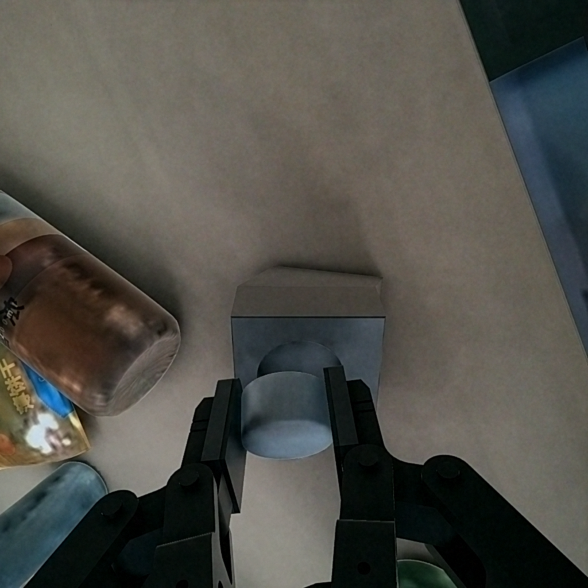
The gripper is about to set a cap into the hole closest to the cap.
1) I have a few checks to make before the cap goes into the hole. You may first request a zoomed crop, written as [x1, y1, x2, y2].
[190, 260, 450, 520]
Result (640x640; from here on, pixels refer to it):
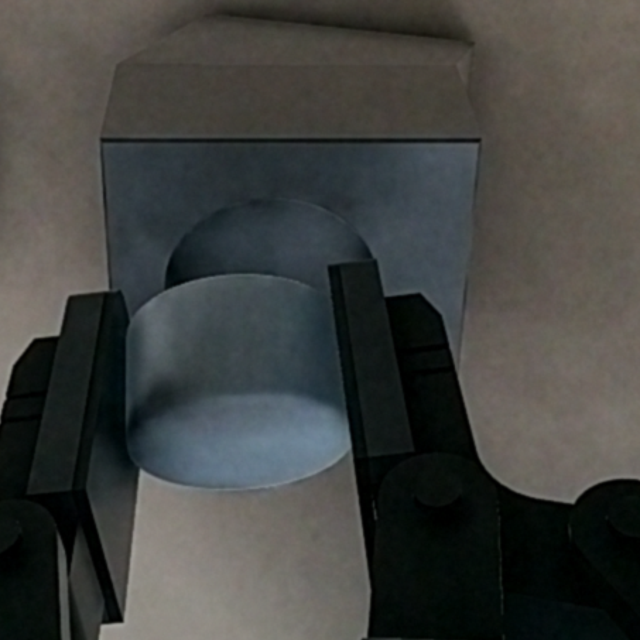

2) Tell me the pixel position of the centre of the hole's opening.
(271, 288)

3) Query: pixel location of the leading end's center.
(234, 327)

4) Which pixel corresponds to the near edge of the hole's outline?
(271, 197)

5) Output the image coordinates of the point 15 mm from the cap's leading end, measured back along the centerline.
(241, 432)

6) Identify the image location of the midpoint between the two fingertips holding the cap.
(233, 359)

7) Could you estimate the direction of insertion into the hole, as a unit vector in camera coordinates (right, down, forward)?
[0.00, -0.45, 0.89]

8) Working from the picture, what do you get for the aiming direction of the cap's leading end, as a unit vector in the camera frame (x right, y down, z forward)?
[-0.07, -0.76, 0.64]

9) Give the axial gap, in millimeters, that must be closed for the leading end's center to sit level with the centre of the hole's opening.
21.8 mm

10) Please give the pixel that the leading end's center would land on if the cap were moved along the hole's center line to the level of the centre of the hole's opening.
(236, 237)

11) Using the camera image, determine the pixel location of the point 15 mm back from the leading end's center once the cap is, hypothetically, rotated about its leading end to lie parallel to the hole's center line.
(233, 403)

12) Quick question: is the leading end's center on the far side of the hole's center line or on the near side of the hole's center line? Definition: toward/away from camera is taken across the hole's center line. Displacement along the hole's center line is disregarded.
near side

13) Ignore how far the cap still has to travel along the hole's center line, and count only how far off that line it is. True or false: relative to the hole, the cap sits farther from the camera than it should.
False

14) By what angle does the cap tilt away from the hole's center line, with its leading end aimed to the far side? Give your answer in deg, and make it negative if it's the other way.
-23

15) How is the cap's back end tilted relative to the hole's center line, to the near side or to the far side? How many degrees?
far side, 23°

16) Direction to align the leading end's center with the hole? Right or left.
right

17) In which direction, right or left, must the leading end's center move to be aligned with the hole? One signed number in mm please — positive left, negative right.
-5.4

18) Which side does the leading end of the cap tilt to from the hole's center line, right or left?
left

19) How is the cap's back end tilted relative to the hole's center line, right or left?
right
